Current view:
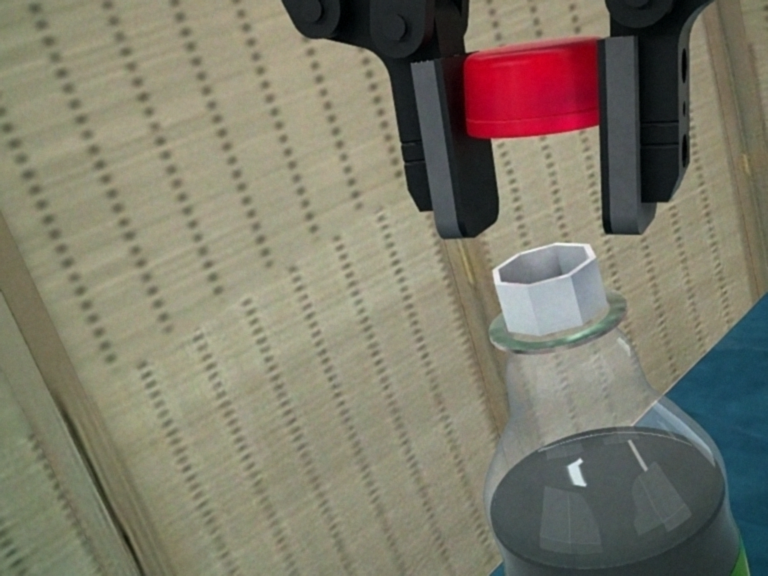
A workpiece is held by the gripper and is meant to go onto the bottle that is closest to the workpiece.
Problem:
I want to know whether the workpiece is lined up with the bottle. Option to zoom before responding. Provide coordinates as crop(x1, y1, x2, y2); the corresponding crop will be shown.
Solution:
crop(328, 0, 768, 440)
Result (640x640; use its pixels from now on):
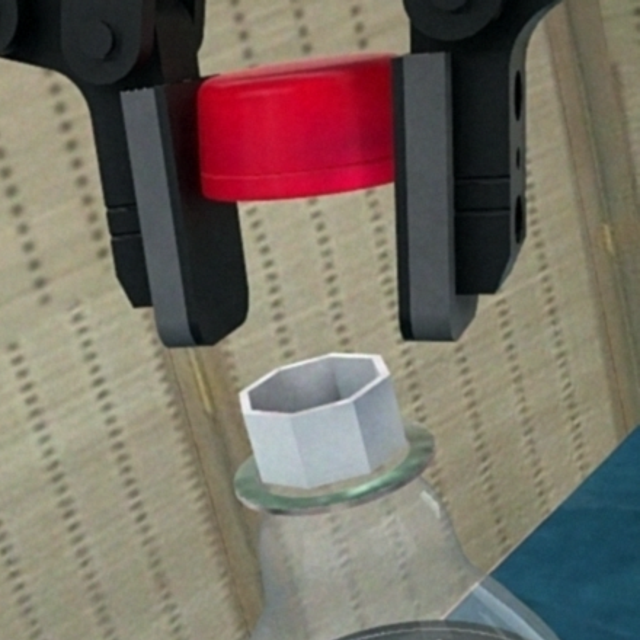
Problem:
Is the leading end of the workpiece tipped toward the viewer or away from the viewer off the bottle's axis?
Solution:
toward
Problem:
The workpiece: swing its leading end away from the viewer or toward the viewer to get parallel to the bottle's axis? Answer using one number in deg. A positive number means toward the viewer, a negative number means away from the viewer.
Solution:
-4
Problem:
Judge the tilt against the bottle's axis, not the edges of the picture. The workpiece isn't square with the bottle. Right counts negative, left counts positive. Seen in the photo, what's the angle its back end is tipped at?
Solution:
-9°
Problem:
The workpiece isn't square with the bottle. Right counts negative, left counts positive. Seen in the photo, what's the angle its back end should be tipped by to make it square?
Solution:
9°
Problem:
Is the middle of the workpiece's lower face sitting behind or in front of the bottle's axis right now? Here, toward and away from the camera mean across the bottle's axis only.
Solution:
in front
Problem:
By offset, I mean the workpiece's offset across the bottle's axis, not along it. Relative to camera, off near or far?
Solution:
Near
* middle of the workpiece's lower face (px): [311, 181]
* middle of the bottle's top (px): [312, 383]
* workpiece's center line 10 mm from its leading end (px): [304, 110]
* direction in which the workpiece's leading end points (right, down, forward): [0.14, 0.95, 0.28]
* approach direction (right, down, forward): [0.30, 0.90, 0.33]
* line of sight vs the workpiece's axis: 82 degrees
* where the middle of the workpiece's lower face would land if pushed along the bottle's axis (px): [365, 398]
